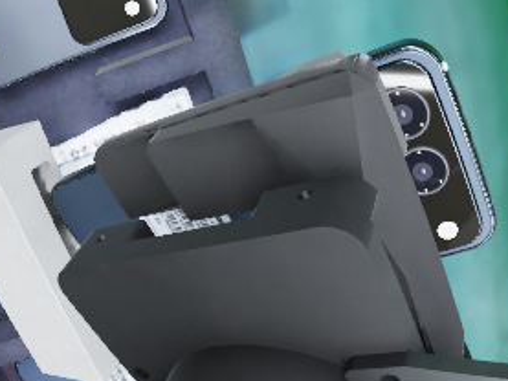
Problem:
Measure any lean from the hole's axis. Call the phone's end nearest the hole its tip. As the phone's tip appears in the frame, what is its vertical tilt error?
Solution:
Tip tilted down
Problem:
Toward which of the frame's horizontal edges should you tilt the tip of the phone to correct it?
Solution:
Toward the top edge
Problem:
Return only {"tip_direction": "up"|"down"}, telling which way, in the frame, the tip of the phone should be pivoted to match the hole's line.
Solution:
{"tip_direction": "up"}
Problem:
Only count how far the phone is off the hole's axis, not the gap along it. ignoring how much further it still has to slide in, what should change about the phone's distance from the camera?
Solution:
make it closer
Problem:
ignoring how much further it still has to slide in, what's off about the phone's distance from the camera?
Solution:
it's too far
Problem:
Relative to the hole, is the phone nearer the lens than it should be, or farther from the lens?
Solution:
Farther
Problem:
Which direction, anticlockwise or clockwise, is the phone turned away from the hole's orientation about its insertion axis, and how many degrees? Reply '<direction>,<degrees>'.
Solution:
anticlockwise,6
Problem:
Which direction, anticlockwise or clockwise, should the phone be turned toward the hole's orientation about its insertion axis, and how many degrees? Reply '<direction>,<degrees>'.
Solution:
clockwise,6
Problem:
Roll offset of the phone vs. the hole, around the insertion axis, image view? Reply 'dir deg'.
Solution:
ccw 6
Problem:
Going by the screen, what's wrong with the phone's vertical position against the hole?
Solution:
It's low
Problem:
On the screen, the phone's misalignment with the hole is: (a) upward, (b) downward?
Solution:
(b) downward
